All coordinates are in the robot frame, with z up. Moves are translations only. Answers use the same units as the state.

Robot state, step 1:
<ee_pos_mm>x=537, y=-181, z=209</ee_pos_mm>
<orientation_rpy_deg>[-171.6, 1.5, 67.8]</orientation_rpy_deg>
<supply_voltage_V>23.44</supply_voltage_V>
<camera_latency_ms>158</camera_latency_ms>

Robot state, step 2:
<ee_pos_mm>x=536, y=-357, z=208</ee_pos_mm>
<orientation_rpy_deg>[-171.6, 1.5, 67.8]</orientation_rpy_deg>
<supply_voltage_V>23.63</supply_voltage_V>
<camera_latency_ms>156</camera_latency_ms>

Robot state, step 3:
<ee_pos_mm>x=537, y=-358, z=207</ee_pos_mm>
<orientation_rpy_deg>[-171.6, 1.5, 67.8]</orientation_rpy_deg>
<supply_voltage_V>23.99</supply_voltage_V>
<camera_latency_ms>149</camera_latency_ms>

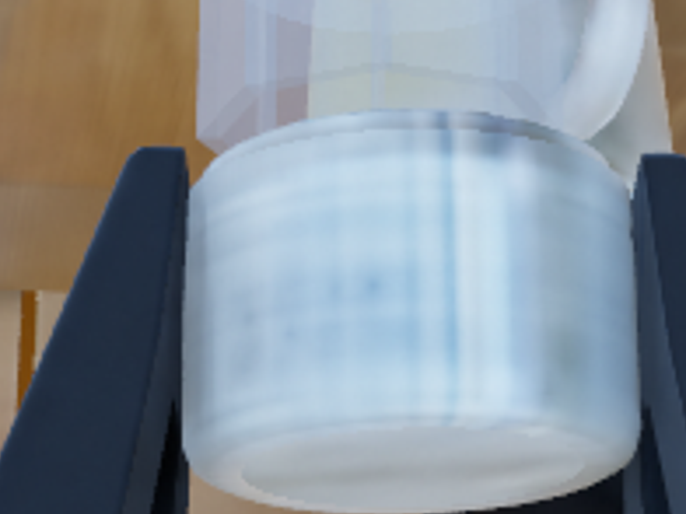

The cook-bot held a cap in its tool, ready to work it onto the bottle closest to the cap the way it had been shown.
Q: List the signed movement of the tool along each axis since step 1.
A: x=0, y=-177, z=-2
